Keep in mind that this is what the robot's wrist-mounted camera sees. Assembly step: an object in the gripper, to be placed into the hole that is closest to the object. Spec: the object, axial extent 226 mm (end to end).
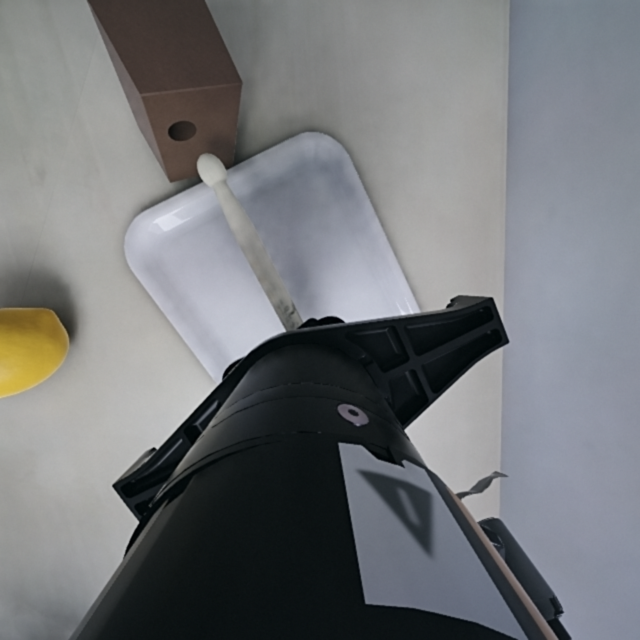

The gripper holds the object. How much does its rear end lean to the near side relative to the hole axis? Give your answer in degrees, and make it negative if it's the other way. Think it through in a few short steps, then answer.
If it were straight, the object would be seen about 61° from end-on
It's seen about 65° from end-on
Its rear end leans 65 - 61 = 4° to the far side, so its leading end points to the near side
Answer: -4
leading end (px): (203, 155)
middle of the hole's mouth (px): (182, 131)
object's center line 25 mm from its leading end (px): (226, 198)
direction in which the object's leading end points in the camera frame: [-0.42, -0.86, -0.27]
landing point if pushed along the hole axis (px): (189, 128)
